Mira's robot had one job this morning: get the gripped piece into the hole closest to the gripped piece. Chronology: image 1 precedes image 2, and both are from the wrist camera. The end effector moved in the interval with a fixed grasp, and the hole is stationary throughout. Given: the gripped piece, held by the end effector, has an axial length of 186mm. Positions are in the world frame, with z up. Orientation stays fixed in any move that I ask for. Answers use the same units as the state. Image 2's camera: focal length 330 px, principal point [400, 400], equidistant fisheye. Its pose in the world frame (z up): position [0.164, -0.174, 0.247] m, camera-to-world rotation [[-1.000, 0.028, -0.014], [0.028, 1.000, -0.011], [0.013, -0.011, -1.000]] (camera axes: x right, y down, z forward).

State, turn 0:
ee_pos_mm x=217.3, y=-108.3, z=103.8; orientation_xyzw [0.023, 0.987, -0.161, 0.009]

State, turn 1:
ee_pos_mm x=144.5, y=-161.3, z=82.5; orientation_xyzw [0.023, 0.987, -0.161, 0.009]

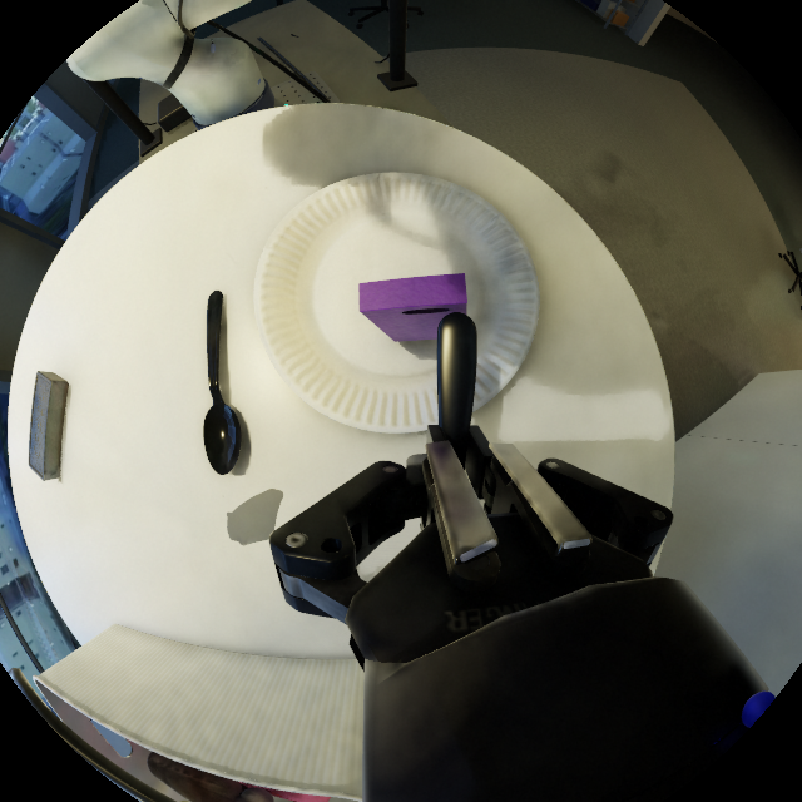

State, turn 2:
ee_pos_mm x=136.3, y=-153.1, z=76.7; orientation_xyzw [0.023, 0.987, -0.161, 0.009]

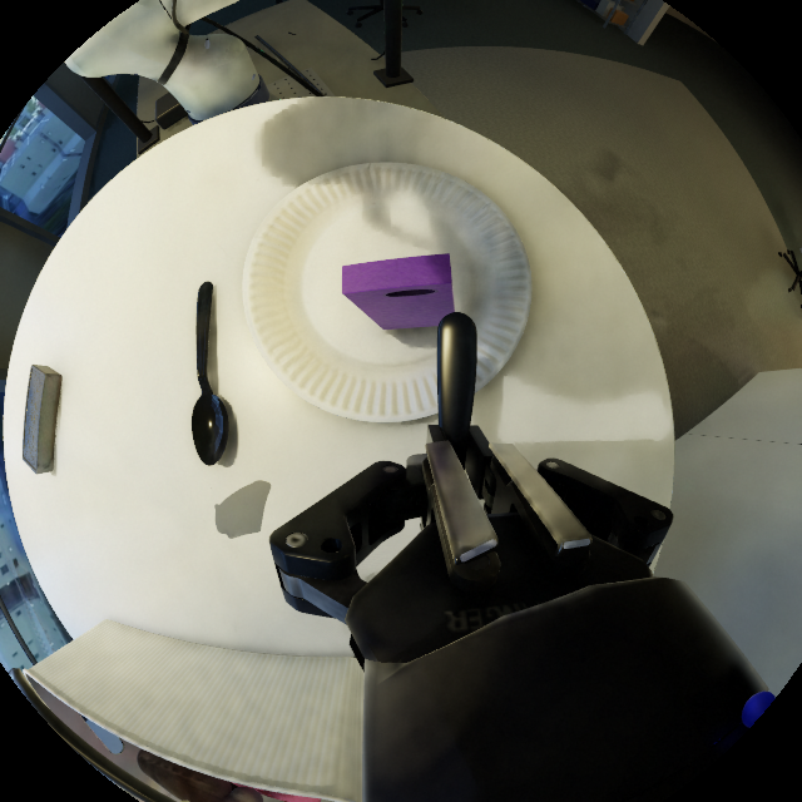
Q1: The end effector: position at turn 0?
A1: x=217.3, y=-108.3, z=103.8
